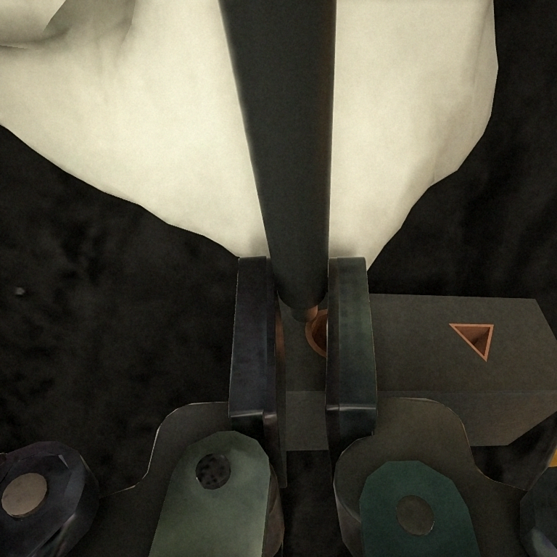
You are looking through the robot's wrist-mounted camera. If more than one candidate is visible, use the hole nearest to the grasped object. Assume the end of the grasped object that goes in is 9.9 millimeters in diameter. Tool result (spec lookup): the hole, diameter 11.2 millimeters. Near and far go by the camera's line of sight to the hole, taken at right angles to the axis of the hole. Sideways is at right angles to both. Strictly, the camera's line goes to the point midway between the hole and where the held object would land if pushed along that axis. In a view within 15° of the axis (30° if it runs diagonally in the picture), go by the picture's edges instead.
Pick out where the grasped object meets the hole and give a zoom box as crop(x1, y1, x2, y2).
crop(140, 190, 370, 420)
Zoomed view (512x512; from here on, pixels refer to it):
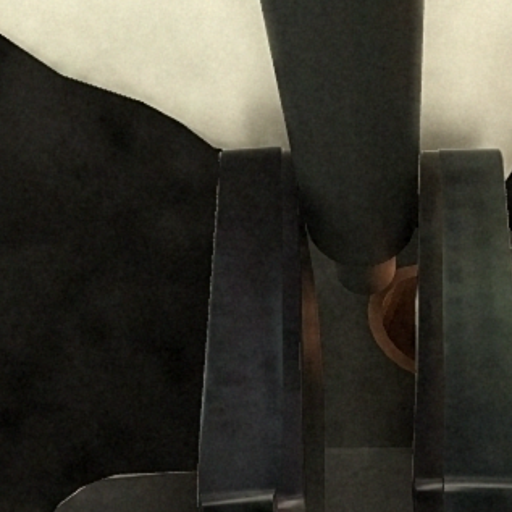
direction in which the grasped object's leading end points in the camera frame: [0.08, 0.42, 0.90]
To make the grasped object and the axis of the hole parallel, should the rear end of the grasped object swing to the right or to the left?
right
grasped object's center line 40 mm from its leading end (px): (347, 50)
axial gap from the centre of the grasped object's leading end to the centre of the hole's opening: 0.0040 m
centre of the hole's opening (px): (434, 320)
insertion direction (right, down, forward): [-0.15, 0.63, 0.76]
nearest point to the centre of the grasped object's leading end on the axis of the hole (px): (444, 298)
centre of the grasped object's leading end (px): (365, 267)
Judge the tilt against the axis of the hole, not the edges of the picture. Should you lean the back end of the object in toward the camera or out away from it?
away
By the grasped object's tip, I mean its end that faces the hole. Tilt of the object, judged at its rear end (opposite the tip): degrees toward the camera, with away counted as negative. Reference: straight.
18°
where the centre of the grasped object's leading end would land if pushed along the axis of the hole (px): (358, 289)
